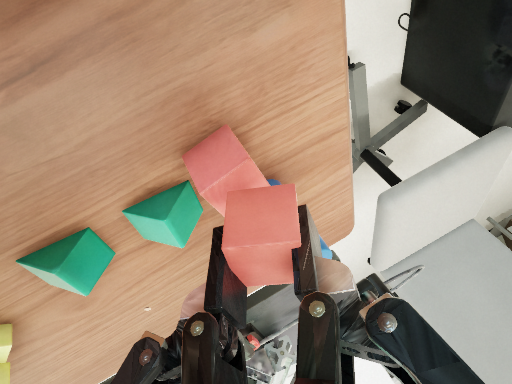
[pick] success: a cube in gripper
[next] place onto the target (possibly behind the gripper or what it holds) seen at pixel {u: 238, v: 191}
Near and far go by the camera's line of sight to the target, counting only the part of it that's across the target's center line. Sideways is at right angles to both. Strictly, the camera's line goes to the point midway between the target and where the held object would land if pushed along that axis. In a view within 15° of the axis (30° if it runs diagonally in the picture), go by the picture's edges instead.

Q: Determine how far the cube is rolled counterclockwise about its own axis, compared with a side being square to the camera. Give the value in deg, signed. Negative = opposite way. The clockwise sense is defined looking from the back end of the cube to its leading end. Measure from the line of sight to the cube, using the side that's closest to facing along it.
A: 7

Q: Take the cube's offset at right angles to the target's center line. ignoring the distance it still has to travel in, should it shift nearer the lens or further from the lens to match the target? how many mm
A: further from the lens, 5.2 mm

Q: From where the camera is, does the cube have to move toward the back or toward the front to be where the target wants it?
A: back

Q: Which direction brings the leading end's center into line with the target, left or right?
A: left

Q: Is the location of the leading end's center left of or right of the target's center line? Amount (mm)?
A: 6.5 mm right

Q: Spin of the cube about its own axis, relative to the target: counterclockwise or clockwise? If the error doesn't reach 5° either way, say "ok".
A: clockwise

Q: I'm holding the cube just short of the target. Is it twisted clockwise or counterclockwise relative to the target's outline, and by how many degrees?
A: Clockwise, 16 degrees.

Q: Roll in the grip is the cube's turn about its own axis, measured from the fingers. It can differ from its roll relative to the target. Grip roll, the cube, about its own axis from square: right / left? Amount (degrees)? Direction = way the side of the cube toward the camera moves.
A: 12° right

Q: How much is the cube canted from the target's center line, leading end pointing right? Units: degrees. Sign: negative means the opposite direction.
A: 24

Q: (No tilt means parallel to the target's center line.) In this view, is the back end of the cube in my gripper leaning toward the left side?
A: Yes

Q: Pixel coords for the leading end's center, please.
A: (265, 209)

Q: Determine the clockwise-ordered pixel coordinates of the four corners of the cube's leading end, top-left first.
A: (226, 190), (295, 182), (300, 226), (240, 232)

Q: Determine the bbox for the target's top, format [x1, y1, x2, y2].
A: [198, 157, 273, 221]

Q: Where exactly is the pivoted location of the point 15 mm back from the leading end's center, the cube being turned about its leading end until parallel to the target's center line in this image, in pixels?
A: (281, 234)

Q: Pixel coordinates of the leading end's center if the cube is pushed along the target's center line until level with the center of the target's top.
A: (246, 178)
